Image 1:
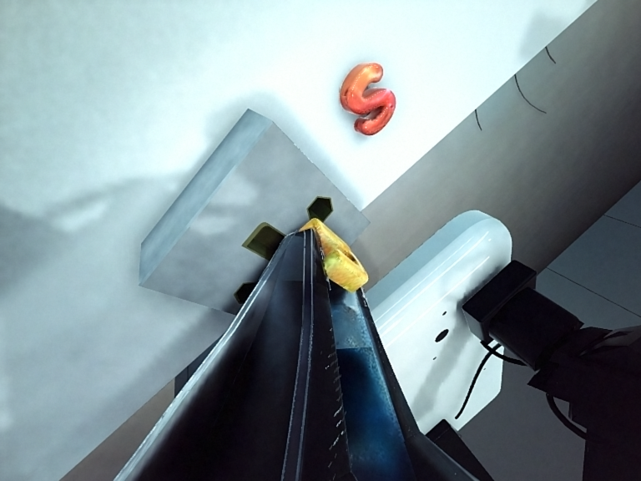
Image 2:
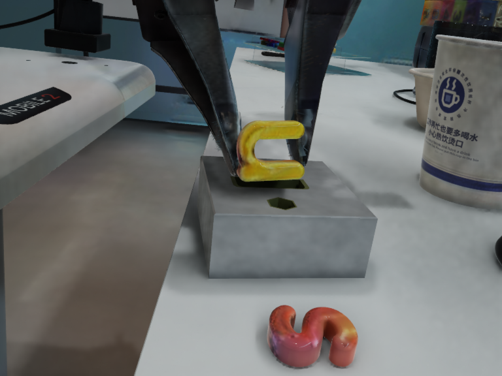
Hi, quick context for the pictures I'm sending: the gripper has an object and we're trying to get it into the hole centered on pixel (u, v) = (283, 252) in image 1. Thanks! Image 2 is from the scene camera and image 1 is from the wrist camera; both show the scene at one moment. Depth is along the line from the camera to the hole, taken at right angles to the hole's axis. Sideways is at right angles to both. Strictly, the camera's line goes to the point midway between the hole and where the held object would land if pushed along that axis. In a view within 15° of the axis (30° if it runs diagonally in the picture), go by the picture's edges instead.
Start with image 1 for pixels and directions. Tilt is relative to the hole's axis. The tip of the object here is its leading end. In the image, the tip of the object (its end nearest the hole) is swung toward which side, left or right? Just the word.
right

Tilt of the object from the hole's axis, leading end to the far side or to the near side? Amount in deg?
7 degrees to the near side

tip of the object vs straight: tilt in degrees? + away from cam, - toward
-7°

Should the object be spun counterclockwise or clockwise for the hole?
Counterclockwise

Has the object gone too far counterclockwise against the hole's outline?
No

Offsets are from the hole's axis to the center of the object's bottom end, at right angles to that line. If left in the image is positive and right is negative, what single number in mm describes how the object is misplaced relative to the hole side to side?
-14.7 mm

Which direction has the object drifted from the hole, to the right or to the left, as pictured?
It has drifted to the right.
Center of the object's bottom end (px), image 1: [323, 236]
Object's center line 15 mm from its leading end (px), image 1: [343, 266]
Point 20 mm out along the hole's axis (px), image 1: [307, 286]
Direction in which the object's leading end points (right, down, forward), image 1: [-0.41, -0.64, 0.65]
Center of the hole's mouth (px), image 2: [270, 182]
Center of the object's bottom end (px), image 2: [270, 179]
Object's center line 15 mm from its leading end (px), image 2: [270, 138]
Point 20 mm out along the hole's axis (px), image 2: [276, 134]
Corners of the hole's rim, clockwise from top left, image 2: [234, 177], [299, 179], [306, 188], [238, 186]
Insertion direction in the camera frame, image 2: [-0.10, 0.93, 0.36]
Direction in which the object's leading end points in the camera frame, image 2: [0.01, 0.97, 0.23]
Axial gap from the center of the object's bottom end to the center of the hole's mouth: 6.7 mm
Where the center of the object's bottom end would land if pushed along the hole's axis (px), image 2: [268, 196]
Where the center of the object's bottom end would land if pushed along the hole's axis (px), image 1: [315, 227]

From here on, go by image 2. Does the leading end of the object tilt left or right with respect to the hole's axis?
Right

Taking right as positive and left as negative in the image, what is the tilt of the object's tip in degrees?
7°
